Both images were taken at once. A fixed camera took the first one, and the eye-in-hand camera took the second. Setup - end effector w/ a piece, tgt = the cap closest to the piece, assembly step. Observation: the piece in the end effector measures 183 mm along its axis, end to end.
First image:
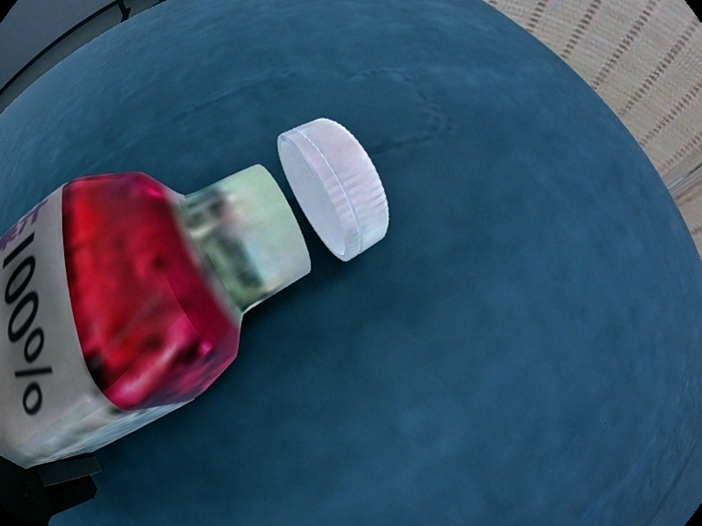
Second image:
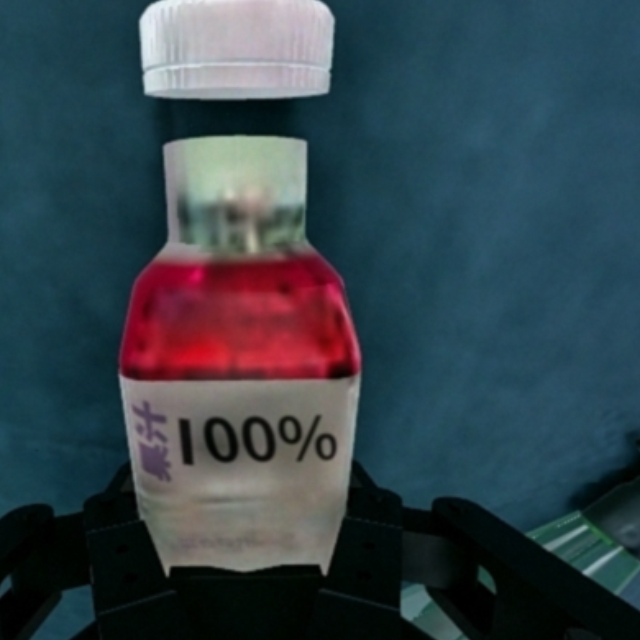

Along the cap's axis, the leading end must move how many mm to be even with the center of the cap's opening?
10 mm

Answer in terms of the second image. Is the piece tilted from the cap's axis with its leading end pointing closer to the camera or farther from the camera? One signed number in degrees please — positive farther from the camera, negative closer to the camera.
7.3

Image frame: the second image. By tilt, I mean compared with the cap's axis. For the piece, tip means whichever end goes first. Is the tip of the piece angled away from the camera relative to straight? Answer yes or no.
yes

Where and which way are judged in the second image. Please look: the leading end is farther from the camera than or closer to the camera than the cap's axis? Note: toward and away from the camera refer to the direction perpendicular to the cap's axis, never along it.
farther

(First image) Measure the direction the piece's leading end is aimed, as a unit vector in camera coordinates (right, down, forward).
[0.81, -0.47, 0.34]

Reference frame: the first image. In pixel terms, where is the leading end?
(280, 219)

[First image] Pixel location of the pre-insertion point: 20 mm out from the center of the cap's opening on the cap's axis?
(246, 235)

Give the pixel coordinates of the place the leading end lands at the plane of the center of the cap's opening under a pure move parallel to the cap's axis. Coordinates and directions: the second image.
(235, 93)

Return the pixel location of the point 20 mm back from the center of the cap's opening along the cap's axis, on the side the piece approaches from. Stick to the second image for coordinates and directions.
(235, 193)

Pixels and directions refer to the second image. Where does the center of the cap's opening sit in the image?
(236, 92)

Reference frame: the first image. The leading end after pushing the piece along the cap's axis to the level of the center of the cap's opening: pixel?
(311, 203)

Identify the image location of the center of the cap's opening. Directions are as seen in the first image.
(310, 199)

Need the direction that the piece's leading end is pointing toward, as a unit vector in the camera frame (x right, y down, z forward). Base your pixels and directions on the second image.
[-0.02, -0.91, -0.42]

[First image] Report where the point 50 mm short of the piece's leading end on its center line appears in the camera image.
(125, 307)

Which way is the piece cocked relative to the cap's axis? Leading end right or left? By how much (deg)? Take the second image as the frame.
left, 1.5°

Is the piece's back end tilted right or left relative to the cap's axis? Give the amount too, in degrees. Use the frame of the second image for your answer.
right, 1.5°

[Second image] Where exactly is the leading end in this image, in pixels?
(234, 144)
